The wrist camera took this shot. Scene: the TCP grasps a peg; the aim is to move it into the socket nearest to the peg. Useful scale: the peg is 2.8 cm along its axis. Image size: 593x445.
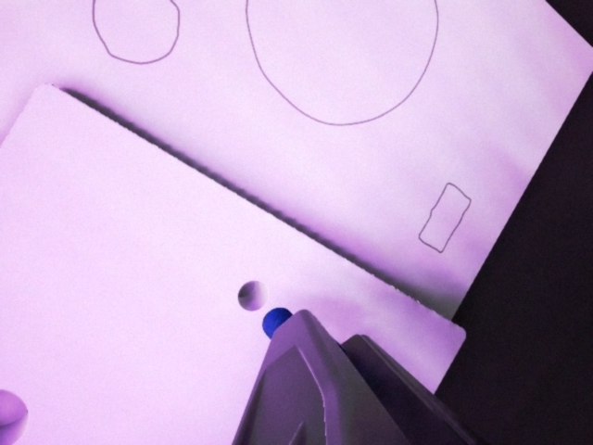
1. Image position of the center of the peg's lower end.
[277, 322]

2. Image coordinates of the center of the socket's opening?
[253, 295]

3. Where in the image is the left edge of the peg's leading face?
[261, 324]

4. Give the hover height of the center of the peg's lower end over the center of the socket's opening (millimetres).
26.3

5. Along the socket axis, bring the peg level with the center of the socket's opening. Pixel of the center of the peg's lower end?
[248, 292]

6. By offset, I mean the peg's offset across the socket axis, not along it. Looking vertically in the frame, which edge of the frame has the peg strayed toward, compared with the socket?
The top edge

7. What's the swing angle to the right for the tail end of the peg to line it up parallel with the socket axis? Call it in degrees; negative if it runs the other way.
0

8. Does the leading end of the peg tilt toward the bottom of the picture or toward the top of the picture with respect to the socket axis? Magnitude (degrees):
0°

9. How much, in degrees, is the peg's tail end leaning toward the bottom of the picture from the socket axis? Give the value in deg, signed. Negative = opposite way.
0
